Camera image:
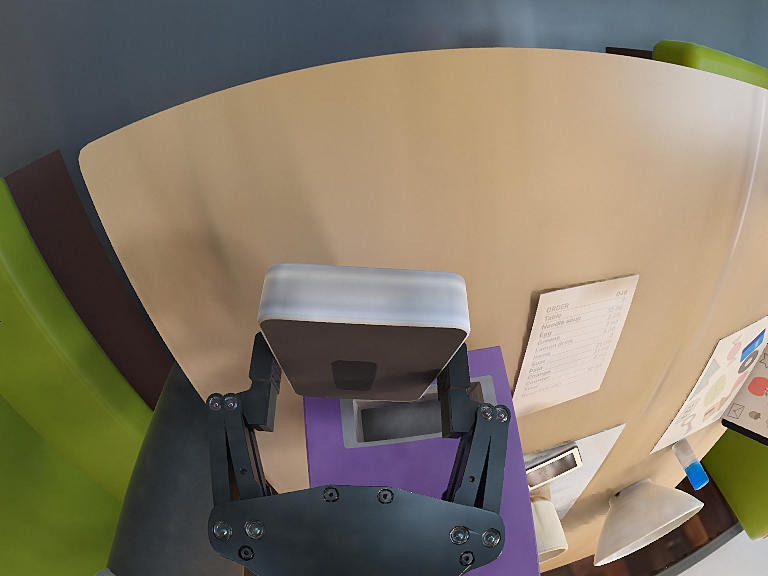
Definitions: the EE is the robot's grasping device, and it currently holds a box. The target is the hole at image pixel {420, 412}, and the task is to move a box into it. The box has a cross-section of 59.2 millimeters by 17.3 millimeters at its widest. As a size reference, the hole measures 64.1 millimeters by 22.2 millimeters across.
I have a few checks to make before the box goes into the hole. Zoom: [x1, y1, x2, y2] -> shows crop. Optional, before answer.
[120, 180, 470, 530]
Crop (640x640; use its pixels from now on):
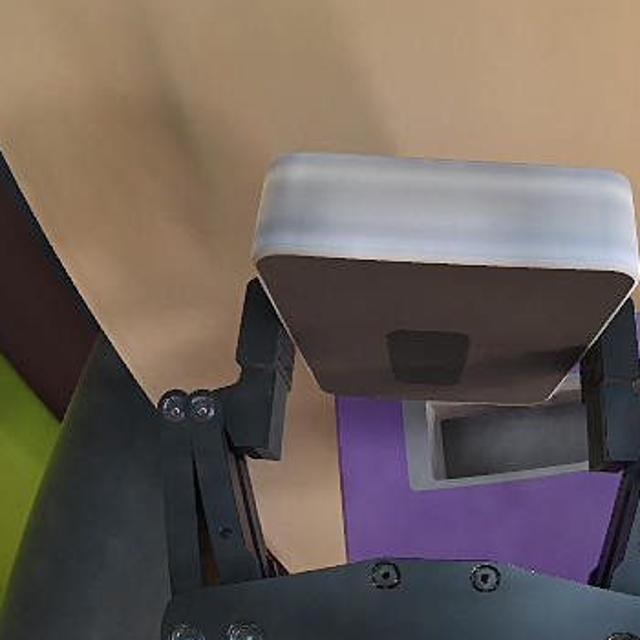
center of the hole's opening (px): (549, 425)
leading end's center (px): (435, 370)
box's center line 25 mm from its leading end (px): (437, 341)
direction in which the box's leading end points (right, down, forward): [-0.09, 0.50, 0.86]
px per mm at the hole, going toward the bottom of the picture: 3.7
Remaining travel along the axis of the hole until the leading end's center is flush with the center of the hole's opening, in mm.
Hard to tell from nearly end-on: probably 0 to 18 mm. A look from the side would settle it.
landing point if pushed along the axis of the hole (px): (437, 375)
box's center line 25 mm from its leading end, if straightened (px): (421, 346)
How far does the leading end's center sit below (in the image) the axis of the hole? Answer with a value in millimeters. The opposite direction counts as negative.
-14
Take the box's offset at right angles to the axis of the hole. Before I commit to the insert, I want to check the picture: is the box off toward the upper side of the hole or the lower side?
It's off toward the upper side in the picture.
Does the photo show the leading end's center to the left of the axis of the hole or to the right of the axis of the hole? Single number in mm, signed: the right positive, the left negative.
-30
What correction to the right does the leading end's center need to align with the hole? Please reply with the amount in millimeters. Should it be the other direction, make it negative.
30
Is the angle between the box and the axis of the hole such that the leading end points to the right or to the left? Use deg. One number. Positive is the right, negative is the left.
-8
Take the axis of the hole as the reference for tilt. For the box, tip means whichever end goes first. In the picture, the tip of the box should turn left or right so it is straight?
right
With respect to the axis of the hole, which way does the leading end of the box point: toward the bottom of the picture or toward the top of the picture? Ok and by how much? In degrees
3° down
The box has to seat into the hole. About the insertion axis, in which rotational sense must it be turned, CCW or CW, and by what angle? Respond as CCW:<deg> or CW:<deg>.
CCW:7
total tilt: 9°
